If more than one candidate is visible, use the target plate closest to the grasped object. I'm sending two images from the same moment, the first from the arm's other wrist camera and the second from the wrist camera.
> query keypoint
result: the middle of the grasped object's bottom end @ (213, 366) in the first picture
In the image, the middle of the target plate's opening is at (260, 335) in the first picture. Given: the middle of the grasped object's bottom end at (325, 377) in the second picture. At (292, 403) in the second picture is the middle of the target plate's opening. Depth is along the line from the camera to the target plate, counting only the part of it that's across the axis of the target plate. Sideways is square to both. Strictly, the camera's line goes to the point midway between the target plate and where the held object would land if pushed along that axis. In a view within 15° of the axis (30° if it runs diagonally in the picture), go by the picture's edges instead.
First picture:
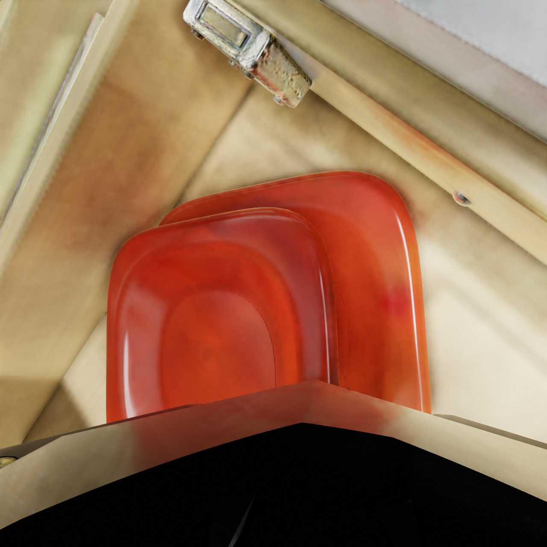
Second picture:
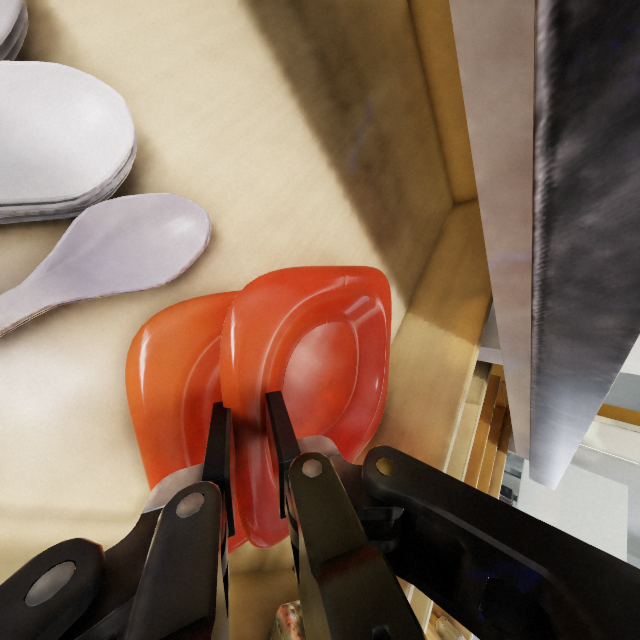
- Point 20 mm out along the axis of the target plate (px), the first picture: (239, 342)
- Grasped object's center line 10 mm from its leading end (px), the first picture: (199, 370)
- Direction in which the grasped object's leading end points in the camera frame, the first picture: [0.57, 0.05, 0.82]
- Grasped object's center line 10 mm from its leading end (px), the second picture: (337, 381)
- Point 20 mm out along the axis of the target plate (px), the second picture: (310, 415)
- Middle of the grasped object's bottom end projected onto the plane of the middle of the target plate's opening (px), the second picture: (314, 372)
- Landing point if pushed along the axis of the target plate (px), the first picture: (227, 362)
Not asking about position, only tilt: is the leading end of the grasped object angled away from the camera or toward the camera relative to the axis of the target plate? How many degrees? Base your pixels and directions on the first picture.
5° toward
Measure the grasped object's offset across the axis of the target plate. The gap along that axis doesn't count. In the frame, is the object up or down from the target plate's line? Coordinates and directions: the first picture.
It's down from the line in the frame.
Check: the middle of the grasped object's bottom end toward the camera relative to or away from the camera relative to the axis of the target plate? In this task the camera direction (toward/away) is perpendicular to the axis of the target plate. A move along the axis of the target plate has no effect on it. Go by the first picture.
Away
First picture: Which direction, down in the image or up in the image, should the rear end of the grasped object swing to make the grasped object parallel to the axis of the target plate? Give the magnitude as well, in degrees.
5° down
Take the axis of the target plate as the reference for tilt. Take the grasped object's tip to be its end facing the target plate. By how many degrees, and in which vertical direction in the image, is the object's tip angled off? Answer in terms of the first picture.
5° down
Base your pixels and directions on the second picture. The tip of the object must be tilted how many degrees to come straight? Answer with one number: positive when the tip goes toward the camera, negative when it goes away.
-7°
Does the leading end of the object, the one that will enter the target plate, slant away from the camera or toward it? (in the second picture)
toward
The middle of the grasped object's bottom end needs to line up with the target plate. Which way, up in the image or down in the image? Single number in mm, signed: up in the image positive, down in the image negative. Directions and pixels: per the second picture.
-25.5
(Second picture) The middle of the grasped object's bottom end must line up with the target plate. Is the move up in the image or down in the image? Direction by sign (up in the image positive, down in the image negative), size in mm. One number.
-25.5
